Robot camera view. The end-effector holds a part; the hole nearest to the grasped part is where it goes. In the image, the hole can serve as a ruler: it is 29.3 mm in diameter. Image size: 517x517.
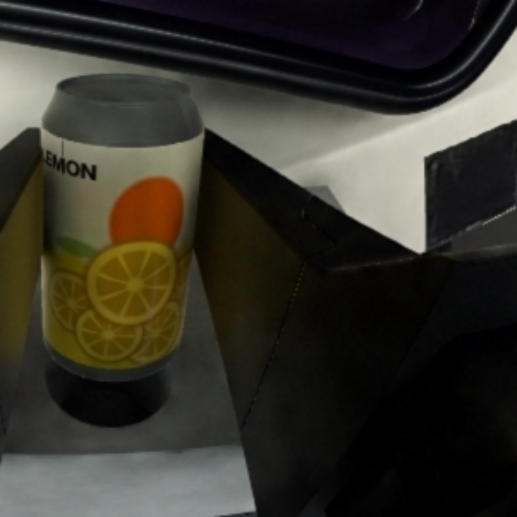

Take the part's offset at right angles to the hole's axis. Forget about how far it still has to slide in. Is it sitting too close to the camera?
Yes
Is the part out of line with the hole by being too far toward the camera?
Yes
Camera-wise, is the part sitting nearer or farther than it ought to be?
nearer
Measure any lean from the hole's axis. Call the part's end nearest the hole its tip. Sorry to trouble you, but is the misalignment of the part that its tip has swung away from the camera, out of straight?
No
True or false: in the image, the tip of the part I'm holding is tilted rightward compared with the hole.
True
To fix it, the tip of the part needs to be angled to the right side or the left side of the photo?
It needs to be angled to the left side.
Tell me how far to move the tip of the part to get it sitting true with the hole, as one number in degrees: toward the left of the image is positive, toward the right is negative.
2°
